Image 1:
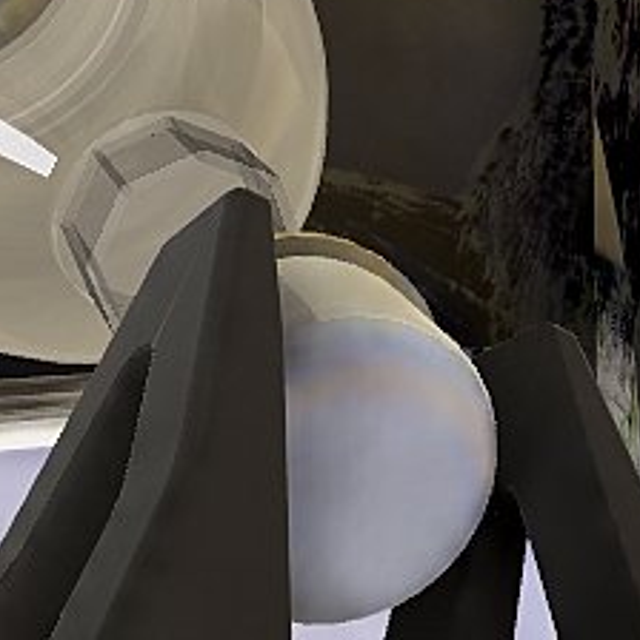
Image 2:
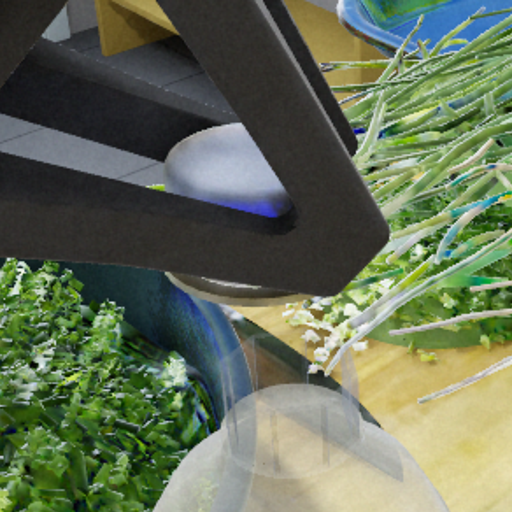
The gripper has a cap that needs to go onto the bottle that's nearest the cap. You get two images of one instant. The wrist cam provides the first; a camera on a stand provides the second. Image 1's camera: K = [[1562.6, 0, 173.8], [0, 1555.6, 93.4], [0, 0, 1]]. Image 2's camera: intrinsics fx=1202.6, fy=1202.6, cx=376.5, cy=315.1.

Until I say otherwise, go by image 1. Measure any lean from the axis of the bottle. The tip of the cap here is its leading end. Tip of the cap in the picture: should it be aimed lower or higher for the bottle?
higher
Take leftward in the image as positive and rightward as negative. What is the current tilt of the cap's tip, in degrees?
-3°
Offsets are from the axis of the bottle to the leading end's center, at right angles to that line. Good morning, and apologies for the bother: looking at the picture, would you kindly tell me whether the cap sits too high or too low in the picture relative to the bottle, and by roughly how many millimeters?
Too low, by 4.1 mm
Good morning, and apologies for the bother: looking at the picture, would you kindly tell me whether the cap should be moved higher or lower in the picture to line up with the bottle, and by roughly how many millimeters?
Higher, by 4.1 mm
